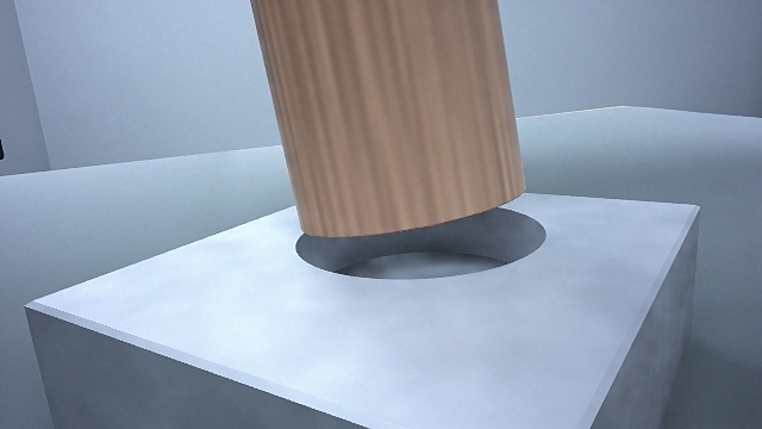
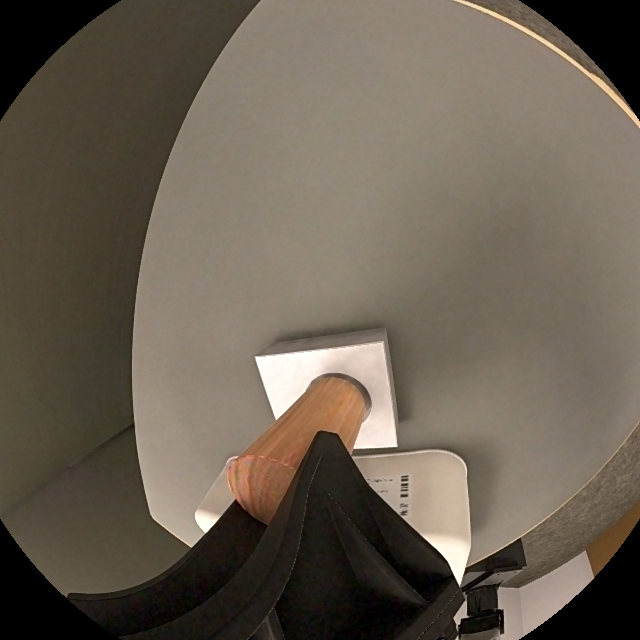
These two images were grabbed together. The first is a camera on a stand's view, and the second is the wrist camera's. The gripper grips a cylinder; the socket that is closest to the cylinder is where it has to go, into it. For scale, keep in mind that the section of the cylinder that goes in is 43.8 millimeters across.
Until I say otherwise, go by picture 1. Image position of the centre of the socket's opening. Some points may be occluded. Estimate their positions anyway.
(418, 233)
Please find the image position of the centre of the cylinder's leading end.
(412, 206)
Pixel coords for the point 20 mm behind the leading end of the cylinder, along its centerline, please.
(392, 103)
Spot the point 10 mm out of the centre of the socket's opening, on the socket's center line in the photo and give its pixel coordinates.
(416, 184)
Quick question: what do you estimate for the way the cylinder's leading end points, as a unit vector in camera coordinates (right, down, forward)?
[0.19, 0.97, 0.17]
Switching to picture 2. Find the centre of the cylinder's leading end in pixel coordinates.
(334, 406)
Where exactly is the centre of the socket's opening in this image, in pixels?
(337, 402)
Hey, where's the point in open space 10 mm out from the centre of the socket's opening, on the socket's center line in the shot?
(334, 410)
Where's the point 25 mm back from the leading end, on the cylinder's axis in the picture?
(323, 423)
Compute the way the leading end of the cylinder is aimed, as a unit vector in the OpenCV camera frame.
[0.30, -0.11, 0.95]
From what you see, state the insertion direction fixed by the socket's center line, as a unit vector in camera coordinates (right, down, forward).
[0.28, -0.26, 0.93]
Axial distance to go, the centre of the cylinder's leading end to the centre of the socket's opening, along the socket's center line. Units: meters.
0.0057 m
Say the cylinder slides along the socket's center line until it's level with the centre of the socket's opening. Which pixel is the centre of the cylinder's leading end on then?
(336, 402)
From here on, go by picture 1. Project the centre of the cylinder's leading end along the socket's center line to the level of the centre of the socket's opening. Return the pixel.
(413, 234)
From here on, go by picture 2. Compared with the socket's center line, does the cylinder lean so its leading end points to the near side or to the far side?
Far side
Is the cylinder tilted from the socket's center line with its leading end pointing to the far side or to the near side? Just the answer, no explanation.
Far side
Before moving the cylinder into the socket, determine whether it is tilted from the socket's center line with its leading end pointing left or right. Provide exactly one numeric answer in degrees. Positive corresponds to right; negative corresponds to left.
4
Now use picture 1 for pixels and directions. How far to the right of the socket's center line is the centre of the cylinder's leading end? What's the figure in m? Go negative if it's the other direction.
-0.0010
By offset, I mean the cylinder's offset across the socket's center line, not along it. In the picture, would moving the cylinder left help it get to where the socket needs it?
No
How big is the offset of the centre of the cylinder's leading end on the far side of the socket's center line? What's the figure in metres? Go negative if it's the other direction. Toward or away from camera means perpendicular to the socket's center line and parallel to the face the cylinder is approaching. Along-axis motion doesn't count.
-0.0004
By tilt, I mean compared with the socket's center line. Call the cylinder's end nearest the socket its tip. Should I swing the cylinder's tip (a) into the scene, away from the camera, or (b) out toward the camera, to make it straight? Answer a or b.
a
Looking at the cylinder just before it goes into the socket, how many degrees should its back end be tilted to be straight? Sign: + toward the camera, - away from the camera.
+5°
